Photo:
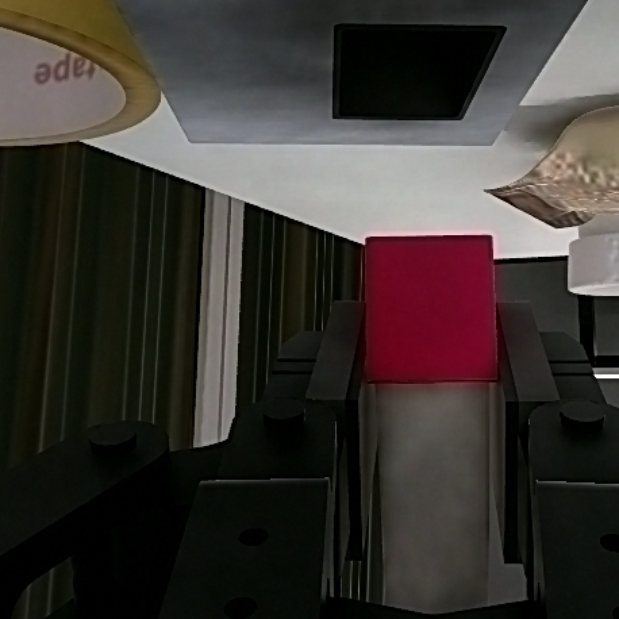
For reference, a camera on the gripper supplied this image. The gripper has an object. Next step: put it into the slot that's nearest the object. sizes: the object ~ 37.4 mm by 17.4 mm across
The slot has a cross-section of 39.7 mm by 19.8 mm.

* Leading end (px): [428, 251]
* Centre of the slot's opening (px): [407, 79]
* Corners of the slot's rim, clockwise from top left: [341, 29], [497, 31], [457, 117], [338, 116]
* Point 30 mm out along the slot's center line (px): [410, 285]
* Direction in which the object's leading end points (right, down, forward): [-0.01, -0.97, 0.22]
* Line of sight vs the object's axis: 83.1°
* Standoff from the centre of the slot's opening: 23 mm
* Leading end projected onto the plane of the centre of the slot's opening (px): [426, 107]

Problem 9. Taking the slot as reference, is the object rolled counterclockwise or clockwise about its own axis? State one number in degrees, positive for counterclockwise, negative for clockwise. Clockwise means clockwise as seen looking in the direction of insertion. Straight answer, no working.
5.9

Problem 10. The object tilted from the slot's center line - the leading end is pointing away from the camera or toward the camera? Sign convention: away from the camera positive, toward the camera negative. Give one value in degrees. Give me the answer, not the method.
-1.1

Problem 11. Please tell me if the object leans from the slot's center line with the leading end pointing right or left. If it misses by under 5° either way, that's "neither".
neither

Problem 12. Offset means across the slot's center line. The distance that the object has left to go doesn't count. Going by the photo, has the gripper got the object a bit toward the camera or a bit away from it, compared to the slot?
A bit away from the camera, 14 mm.

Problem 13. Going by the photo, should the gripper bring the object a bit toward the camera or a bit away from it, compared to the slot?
A bit toward the camera, 14 mm.

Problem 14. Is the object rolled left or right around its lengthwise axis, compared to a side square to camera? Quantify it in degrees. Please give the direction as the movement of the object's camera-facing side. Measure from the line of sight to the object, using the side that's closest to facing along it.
0.0°
